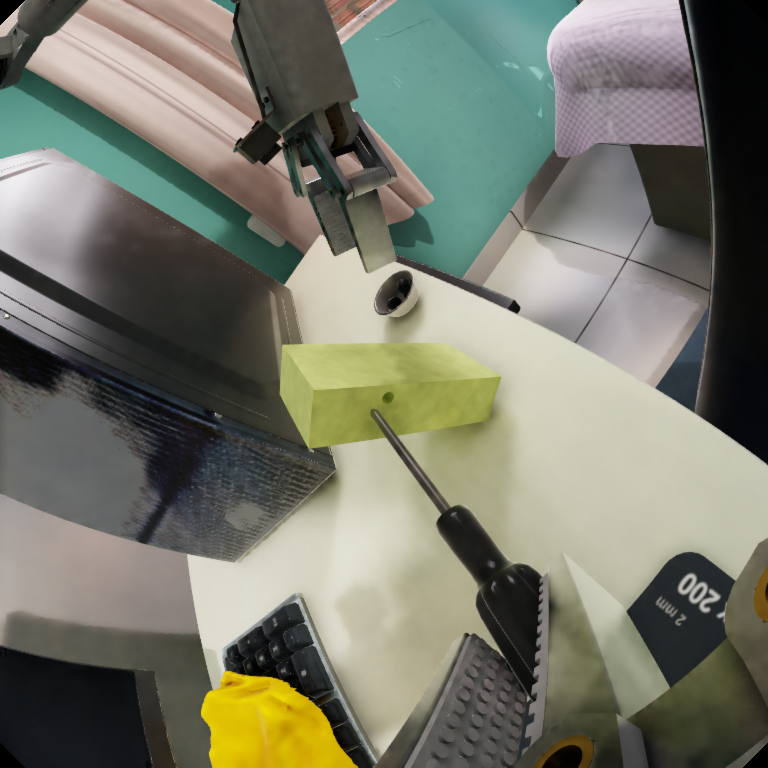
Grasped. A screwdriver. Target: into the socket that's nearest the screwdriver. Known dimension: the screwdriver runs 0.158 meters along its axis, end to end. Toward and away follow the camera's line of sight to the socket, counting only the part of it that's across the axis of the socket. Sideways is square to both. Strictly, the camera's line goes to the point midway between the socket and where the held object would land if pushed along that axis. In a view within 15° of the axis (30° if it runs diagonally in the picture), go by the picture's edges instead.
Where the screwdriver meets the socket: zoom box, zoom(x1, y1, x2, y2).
zoom(320, 360, 420, 460)
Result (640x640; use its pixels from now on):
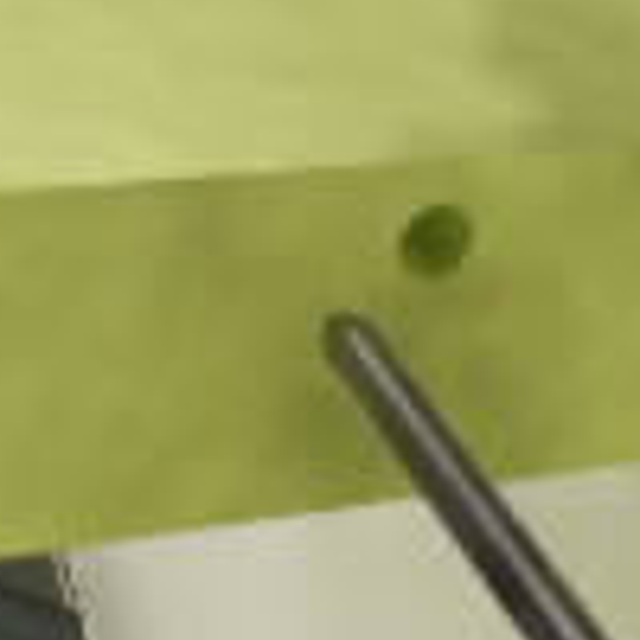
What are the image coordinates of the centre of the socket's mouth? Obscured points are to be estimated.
[435, 242]
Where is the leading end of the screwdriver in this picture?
[313, 292]
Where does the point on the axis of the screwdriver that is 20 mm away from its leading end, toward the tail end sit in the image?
[440, 467]
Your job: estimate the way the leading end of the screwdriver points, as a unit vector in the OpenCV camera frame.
[-0.41, -0.47, 0.78]
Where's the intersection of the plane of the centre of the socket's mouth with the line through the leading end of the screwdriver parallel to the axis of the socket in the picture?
[300, 278]
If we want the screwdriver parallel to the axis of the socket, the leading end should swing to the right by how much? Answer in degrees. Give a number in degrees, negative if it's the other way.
-4
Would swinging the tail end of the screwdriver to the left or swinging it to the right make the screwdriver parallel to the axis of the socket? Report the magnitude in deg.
Right, 4°
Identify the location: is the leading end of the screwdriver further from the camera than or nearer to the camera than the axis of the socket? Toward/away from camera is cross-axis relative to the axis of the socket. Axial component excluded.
Nearer
